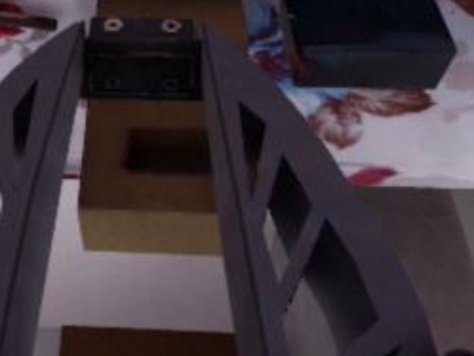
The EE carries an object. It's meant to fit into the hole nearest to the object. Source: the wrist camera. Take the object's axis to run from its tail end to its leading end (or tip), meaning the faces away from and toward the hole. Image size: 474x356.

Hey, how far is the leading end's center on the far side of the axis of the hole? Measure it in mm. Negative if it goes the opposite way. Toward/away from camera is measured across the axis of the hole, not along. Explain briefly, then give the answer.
Leading end at (142, 84), hole at (172, 150)
Gap along the axis ≈ 36.4 mm
Pushed straight in, it lands at (144, 167)
Its miss has a component of 17.2 px toward the camera
Scale that way ≈ 3.85 px/mm
Offset = 17.2 / 3.85 = 4.5 mm
So: -4.5

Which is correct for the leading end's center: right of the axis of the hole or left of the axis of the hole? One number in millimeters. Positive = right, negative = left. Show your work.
Leading end at (142, 84), hole at (172, 150)
Gap along the axis ≈ 36.4 mm
Pushed straight in, it lands at (144, 167)
Its miss has a component of 28.5 px left
Scale that way ≈ 3.98 px/mm
Offset = 28.5 / 3.98 = 7.2 mm
So: -7.2

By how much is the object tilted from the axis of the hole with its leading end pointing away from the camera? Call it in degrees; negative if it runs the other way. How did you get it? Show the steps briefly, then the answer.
Leading end at (142, 84)
10 mm back along its center line: (141, 47)
If it were straight, that would be at (141, 57)
The difference has a component of 10.7 px away from the camera
At about 4.09 px/mm, that's 10.7 / 4.09 = 2.6 mm
Its tail end leans asin(2.6 / 10) = 15° that way, so its leading end points toward the camera
So: -15

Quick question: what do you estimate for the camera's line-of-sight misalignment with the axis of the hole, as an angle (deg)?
28 deg

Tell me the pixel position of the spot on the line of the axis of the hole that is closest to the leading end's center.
(175, 67)
